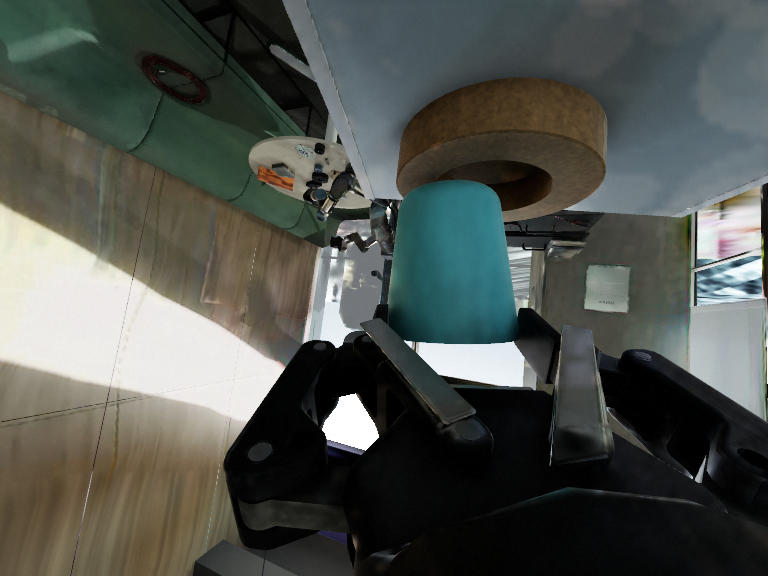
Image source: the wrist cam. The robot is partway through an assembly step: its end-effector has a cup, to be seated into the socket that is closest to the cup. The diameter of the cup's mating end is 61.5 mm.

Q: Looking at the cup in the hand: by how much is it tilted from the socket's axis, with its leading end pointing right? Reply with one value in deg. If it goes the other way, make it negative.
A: -5

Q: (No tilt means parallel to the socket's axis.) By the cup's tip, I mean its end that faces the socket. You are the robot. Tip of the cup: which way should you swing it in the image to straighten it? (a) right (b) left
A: a
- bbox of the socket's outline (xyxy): [432, 160, 553, 212]
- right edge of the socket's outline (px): (551, 191)
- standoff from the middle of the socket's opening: 0.4 cm
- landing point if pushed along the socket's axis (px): (448, 187)
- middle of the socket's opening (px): (488, 191)
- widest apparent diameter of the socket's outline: 121 px
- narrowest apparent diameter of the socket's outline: 52 px

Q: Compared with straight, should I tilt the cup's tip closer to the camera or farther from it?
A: Farther from the camera.

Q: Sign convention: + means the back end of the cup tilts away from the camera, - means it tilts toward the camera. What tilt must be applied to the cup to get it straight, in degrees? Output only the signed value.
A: -5
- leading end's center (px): (447, 193)
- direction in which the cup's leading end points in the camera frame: [0.00, -1.00, 0.05]

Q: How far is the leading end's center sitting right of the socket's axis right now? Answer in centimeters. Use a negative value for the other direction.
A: -2.4

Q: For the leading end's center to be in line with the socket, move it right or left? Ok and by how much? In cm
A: right, 2.4 cm
